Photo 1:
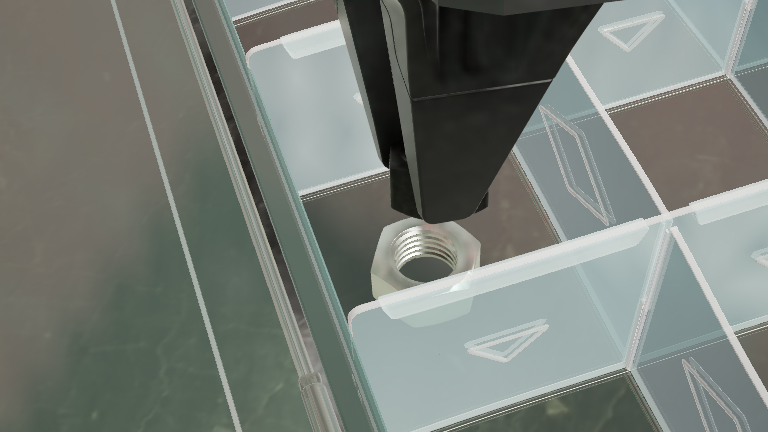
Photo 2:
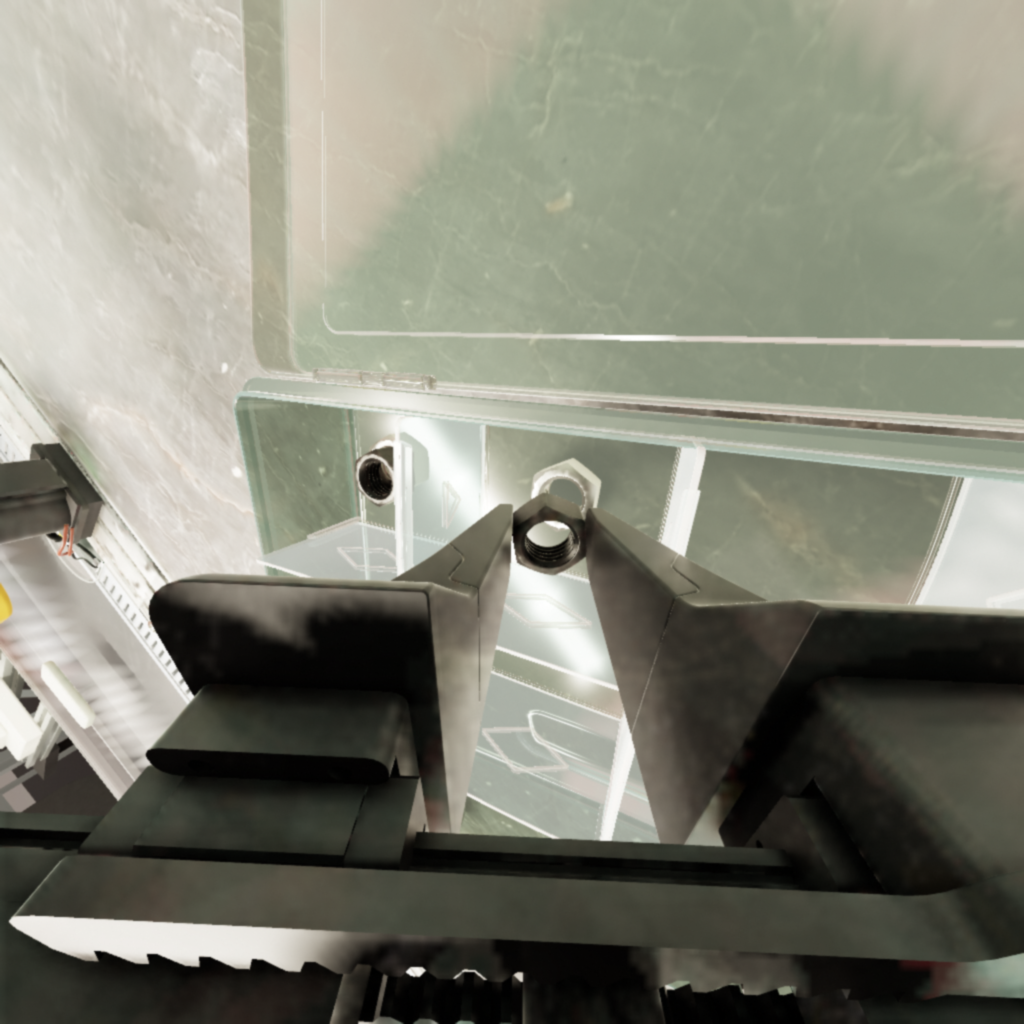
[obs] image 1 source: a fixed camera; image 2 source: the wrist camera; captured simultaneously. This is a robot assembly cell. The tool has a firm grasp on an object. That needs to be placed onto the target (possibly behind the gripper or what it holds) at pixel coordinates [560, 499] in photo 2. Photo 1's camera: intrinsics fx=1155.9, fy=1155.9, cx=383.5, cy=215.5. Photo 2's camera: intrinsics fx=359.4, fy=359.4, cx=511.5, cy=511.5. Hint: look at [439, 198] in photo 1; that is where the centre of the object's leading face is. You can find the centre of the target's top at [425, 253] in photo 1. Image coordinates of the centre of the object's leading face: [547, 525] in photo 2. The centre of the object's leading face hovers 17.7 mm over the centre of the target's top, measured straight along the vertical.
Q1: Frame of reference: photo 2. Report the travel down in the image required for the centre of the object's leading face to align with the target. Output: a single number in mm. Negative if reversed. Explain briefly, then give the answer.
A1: Leading end at [547, 525], target at [560, 499]
Gap along the axis ≈ 17.7 mm
Pushed straight on, it lands at [561, 509]
Its miss has a component of 9.5 px down in the image
Scale that way ≈ 2.69 px/mm
Offset = 9.5 / 2.69 = 3.5 mm
Final answer: -3.5
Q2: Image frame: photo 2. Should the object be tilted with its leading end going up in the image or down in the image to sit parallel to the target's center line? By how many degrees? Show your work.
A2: Leading end at [547, 525]
10 mm back along its center line: [549, 541]
If it were straight, that would be at [537, 536]
The difference has a component of 4.8 px down in the image
At about 3.2 px/mm, that's 4.8 / 3.2 = 1.5 mm
Its back end leans asin(1.5 / 10) = 9° that way, so its leading end points up in the image
Final answer: Down, 9 degrees
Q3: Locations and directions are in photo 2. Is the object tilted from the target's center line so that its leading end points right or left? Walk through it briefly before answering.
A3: Leading end at [547, 525]
10 mm back along its center line: [549, 541]
If it were straight, that would be at [537, 536]
The difference has a component of 11.5 px right
At about 3.35 px/mm, that's 11.5 / 3.35 = 3.4 mm
Its back end leans asin(3.4 / 10) = 20° that way, so its leading end points left
Final answer: Left
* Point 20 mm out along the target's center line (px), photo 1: [424, 197]
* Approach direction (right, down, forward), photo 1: [0.04, 0.62, 0.78]
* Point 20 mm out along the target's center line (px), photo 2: [544, 516]
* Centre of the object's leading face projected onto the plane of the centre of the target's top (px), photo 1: [439, 247]
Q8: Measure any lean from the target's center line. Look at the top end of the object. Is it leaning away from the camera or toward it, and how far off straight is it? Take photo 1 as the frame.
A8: Away from the camera, 22 degrees
